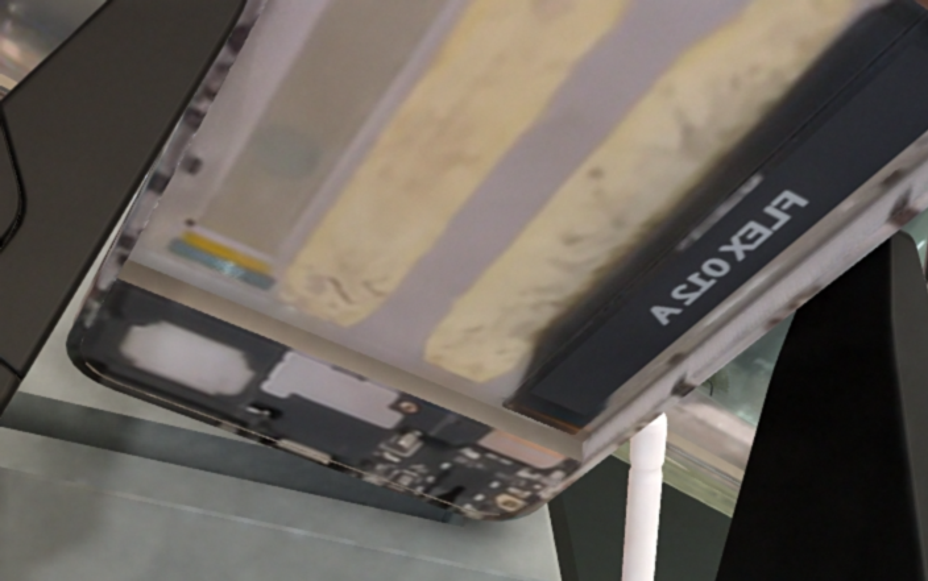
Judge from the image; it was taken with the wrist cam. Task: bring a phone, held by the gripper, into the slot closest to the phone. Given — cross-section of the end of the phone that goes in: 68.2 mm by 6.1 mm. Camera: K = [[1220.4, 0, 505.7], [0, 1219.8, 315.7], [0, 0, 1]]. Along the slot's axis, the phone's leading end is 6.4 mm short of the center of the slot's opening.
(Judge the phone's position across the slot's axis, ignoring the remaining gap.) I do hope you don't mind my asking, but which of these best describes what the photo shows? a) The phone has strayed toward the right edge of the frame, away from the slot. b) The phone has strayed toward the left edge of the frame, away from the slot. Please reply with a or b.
a

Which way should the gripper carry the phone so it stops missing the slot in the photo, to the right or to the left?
It should carry it to the left.

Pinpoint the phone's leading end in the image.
(298, 438)

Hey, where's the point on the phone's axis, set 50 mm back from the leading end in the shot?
(475, 232)

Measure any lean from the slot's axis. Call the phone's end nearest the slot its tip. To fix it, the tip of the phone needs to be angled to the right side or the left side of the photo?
It needs to be angled to the right side.

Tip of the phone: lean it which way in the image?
Right

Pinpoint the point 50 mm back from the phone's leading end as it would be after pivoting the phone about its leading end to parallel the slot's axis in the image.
(411, 120)

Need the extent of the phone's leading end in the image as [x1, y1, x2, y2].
[76, 341, 489, 526]

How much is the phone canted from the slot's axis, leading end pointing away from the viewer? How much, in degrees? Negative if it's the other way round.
+18.8

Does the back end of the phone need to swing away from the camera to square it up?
Yes

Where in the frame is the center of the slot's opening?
(226, 456)
